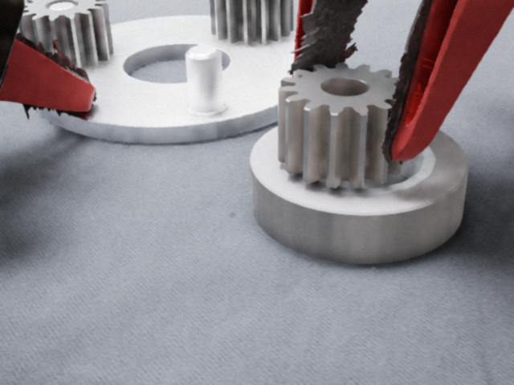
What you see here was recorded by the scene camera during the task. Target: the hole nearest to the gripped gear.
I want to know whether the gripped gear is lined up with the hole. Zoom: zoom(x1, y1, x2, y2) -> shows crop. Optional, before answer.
zoom(210, 0, 490, 280)
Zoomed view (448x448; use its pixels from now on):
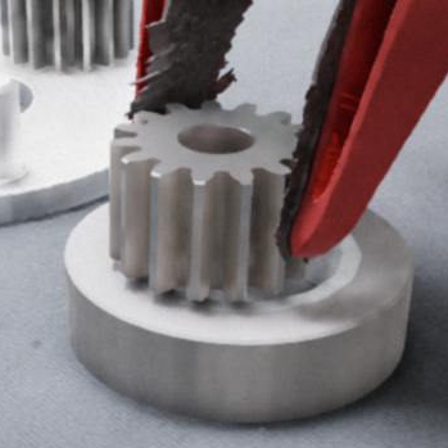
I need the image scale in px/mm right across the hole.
4.7
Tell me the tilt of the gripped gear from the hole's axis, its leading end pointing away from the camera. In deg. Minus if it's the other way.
-1
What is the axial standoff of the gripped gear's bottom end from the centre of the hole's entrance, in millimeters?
2
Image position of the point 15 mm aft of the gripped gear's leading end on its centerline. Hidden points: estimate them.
[214, 187]
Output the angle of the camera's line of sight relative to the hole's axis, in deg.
62
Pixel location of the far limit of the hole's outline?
[237, 202]
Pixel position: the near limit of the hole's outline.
[235, 302]
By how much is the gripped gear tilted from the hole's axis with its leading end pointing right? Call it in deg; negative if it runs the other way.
-1
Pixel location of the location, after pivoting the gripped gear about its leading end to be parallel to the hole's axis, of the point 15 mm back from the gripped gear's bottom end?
[213, 187]
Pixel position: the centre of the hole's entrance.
[236, 249]
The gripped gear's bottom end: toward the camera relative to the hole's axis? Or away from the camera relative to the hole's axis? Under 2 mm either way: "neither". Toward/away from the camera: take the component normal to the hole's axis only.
toward
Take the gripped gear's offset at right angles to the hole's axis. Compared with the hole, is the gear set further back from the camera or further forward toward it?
Further forward
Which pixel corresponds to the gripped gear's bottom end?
[211, 252]
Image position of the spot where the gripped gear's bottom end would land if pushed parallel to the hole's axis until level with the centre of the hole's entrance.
[210, 260]
